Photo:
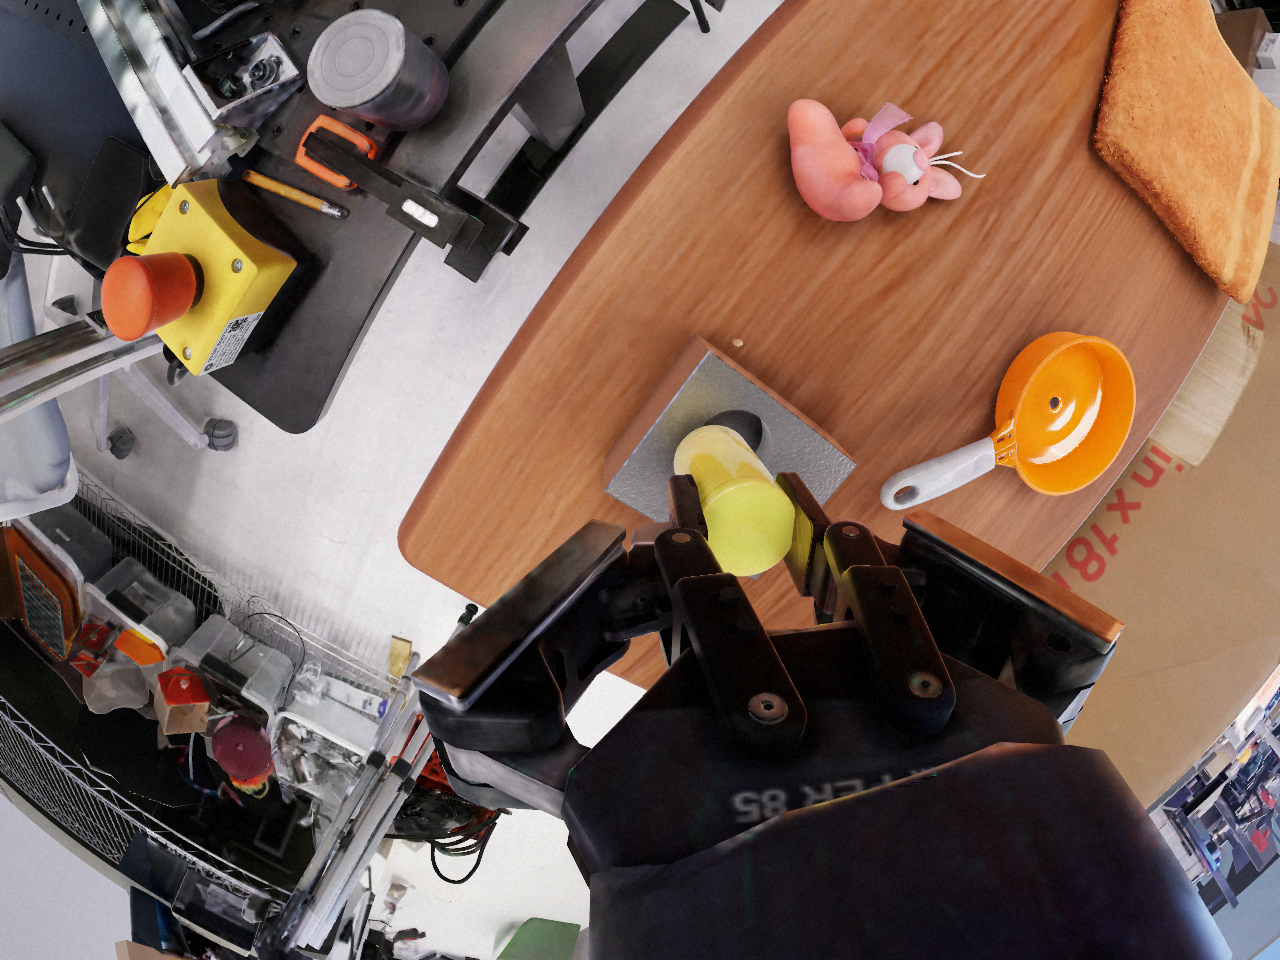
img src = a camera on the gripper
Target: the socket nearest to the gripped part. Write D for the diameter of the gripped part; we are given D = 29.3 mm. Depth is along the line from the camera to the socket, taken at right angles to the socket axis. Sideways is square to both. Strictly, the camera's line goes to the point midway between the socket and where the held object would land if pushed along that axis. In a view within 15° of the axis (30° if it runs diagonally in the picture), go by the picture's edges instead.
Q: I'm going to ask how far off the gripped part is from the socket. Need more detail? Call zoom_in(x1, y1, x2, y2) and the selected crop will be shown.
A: zoom_in(600, 330, 880, 610)
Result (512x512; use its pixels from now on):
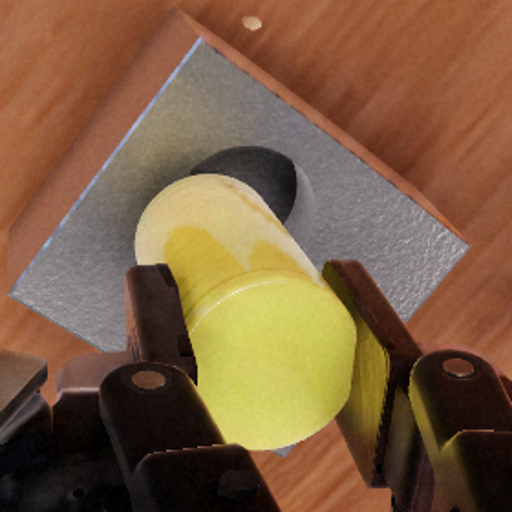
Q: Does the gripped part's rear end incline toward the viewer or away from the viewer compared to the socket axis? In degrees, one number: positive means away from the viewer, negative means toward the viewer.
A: -4
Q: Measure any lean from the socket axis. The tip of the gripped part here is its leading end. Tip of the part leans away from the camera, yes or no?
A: Yes
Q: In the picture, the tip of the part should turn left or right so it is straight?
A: right
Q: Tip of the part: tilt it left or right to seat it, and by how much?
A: Right by 2°
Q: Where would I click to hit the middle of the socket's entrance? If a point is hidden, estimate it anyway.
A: [243, 216]
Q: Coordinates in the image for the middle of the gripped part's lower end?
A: [205, 241]
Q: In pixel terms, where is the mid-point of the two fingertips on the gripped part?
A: [244, 308]
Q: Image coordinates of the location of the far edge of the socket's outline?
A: [270, 276]
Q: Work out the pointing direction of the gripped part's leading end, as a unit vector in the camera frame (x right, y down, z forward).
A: [-0.04, -0.35, 0.94]
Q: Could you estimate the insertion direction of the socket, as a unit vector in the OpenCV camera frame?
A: [-0.05, -0.43, 0.90]
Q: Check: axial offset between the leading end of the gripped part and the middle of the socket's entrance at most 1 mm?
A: no
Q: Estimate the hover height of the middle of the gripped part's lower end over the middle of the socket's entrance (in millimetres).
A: 8
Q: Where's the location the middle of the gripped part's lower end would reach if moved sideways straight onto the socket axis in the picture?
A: [251, 230]
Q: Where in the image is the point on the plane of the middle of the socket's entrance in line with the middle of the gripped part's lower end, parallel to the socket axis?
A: [199, 227]
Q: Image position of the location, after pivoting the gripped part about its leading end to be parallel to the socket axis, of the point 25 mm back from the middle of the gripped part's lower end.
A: [227, 296]
